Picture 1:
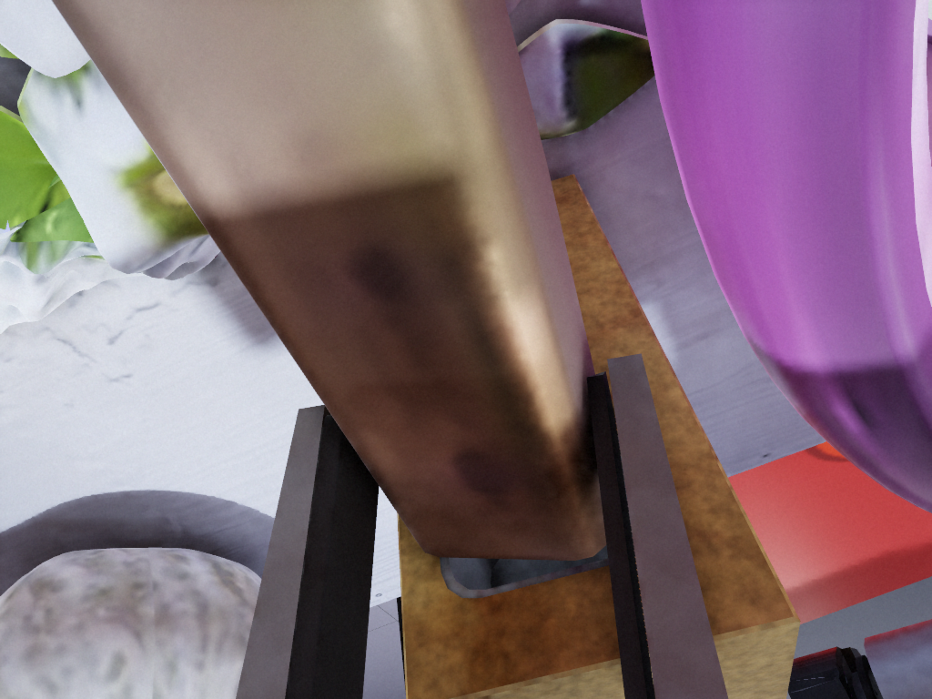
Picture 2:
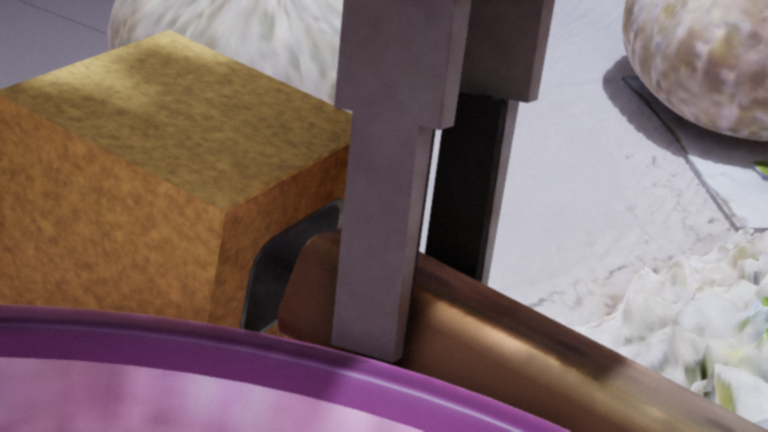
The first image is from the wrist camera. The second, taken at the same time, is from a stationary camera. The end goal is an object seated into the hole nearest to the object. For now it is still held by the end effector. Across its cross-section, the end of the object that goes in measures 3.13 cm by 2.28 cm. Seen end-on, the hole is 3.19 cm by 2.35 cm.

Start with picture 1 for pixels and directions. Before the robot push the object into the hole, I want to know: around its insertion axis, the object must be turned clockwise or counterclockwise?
Counterclockwise
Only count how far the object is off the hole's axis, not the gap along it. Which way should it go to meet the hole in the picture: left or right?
Right
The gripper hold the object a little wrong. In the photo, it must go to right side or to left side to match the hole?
Right side
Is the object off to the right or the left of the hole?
It's off to the left.
